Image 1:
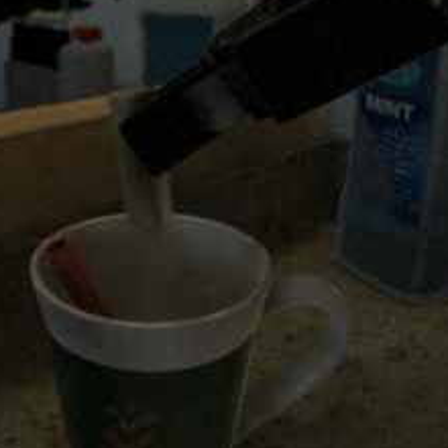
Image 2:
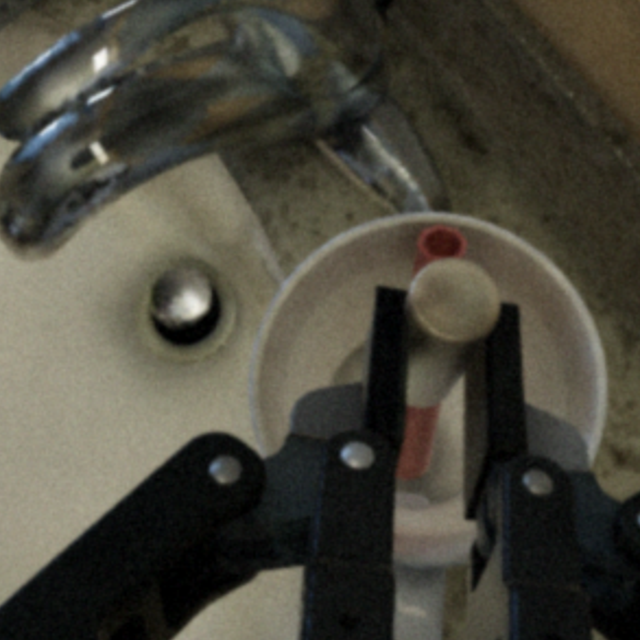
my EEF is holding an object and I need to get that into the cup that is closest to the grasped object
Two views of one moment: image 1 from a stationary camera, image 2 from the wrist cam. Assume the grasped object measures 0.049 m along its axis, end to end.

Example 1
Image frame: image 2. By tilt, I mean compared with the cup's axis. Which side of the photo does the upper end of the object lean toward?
The right.
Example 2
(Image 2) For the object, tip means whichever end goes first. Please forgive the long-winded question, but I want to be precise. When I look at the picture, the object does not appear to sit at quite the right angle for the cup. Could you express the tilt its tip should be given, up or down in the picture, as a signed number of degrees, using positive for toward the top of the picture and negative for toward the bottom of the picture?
+8°
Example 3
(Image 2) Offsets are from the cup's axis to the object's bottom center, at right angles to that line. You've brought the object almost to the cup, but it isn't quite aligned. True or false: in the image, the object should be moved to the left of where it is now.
False
